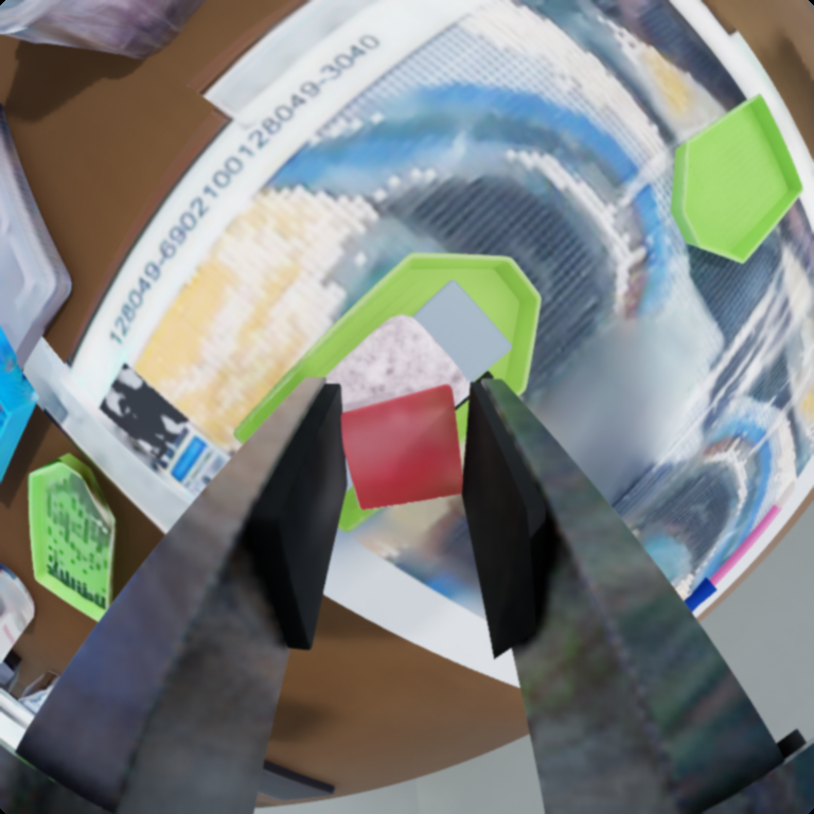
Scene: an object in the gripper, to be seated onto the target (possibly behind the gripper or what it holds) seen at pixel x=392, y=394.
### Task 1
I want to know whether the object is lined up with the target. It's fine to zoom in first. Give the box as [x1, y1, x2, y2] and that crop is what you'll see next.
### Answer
[290, 300, 630, 640]
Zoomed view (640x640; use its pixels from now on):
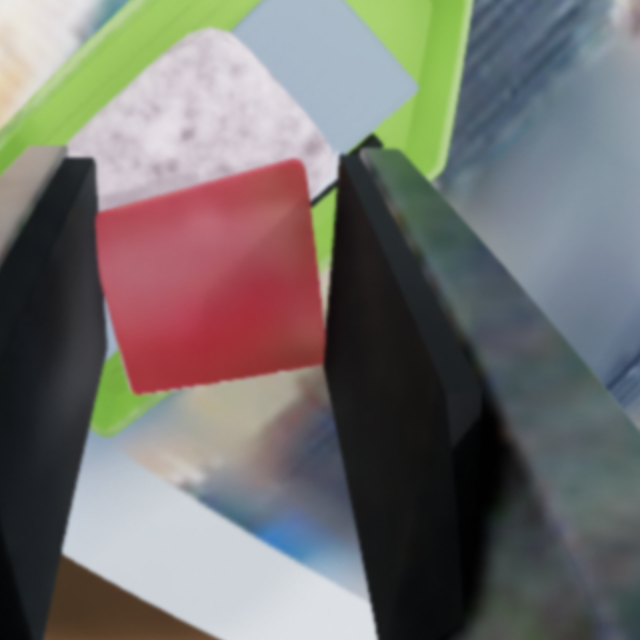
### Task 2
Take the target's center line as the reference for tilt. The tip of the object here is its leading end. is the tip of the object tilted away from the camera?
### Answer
no
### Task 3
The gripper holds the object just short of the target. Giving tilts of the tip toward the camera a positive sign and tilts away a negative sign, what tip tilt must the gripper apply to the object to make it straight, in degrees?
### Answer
-3.5°
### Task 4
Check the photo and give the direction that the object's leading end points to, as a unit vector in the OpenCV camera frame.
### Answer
[-0.01, -0.39, 0.92]
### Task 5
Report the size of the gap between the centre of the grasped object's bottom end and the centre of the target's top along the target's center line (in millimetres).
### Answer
31 mm
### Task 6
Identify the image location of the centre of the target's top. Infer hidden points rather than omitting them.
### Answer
(193, 177)
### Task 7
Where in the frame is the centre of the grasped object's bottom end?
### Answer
(211, 280)
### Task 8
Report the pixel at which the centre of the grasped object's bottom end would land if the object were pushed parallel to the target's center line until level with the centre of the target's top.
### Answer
(195, 191)
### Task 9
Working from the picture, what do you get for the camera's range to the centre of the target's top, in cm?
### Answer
10.6 cm
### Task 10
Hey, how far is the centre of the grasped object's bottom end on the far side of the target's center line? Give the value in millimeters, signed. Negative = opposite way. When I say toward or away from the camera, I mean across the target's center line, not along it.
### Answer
+2
